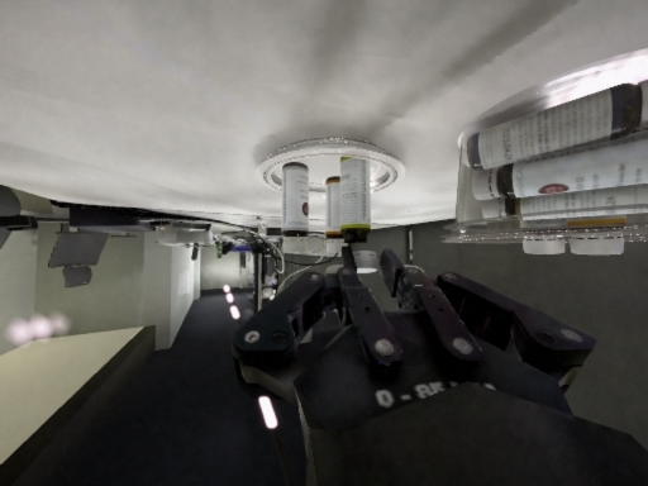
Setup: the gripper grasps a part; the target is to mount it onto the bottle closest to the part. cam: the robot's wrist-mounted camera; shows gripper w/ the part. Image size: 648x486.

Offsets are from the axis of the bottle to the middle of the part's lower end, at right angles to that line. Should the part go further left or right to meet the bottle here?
left
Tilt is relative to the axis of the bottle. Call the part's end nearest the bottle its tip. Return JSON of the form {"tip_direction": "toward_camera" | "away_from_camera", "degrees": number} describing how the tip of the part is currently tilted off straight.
{"tip_direction": "away_from_camera", "degrees": 16}
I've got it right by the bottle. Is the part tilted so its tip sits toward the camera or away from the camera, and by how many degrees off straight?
Tip away from the camera, 16°
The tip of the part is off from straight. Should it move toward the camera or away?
toward
